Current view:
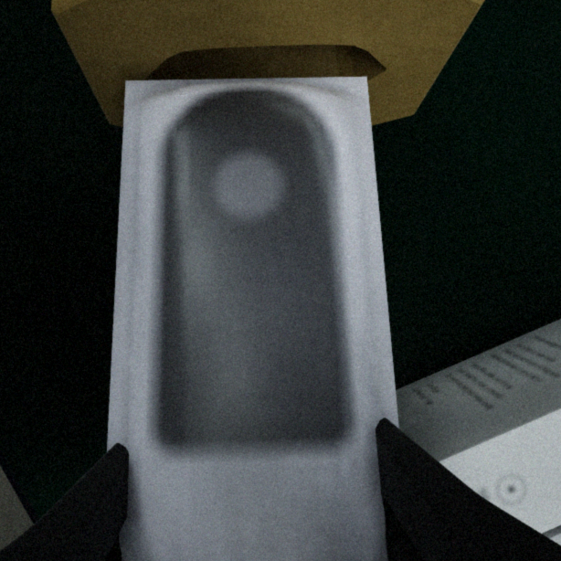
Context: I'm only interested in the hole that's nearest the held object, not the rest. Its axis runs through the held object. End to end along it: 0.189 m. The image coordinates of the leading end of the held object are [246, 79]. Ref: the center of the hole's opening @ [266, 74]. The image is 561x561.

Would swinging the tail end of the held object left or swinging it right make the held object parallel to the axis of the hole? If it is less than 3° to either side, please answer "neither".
neither

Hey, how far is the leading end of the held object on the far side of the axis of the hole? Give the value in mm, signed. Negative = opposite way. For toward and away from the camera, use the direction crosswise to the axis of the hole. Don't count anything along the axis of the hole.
-4.8

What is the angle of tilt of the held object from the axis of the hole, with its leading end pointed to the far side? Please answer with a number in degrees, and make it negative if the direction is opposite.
+2

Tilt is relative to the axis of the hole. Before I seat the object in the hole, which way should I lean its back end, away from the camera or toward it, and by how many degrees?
Away from the camera, by 2 degrees.

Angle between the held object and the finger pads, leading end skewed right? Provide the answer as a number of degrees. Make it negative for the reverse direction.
+1

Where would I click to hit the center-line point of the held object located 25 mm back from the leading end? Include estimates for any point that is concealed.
[248, 183]

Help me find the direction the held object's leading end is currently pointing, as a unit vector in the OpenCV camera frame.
[-0.03, -0.96, 0.29]

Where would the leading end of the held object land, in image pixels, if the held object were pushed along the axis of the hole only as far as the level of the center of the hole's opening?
[246, 64]

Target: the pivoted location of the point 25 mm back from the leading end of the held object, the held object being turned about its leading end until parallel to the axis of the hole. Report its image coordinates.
[251, 184]
